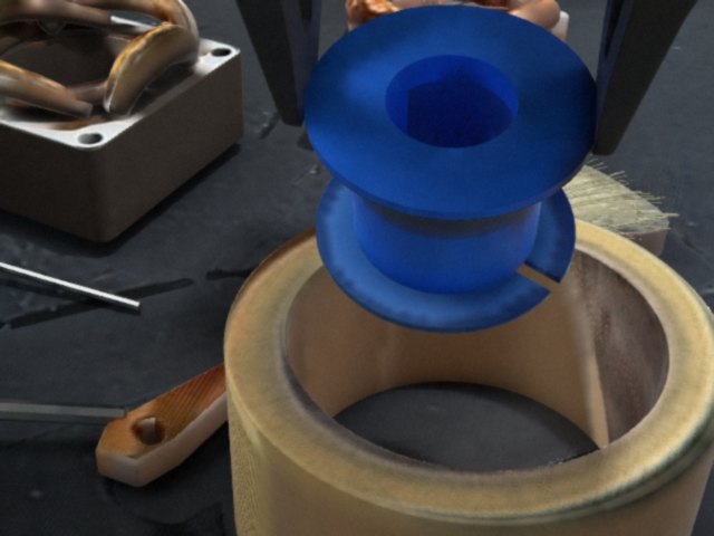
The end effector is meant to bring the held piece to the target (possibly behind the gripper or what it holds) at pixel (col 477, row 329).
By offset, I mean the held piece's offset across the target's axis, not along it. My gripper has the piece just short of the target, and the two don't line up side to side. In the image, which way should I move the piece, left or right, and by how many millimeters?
Right, 8.5 mm
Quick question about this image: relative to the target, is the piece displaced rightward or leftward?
It's displaced leftward.
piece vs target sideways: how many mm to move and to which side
8.5 mm, right
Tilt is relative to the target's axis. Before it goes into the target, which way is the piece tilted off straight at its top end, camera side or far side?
Camera side
